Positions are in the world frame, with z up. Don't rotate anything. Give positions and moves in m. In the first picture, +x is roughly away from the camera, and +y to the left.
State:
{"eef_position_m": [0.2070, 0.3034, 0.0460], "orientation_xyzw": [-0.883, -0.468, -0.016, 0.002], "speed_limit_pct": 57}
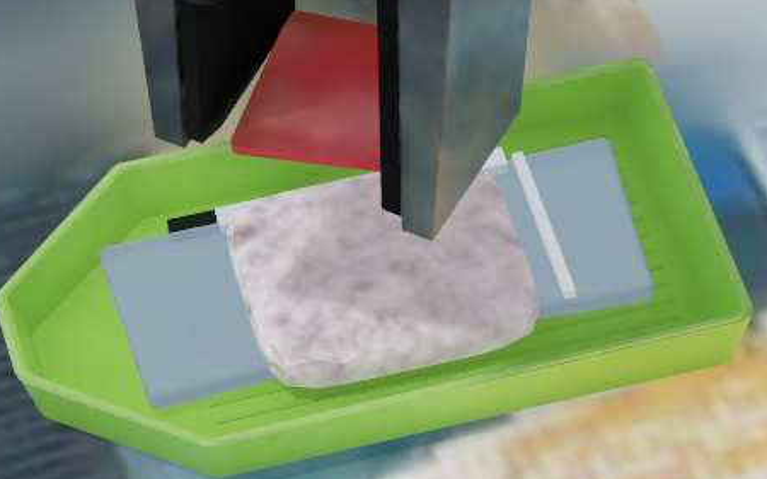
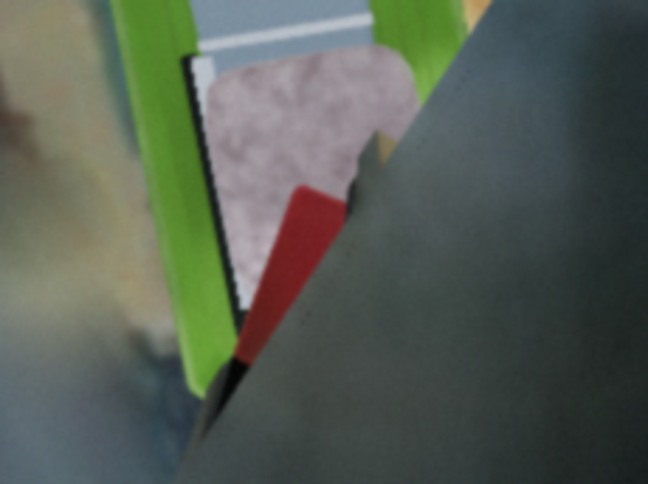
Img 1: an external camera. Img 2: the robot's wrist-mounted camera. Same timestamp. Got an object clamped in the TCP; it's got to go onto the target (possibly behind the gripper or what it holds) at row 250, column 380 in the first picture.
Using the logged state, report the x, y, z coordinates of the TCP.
[0.2070, 0.3034, 0.0460]

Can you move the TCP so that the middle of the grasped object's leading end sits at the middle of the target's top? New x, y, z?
[0.2142, 0.2999, 0.0112]
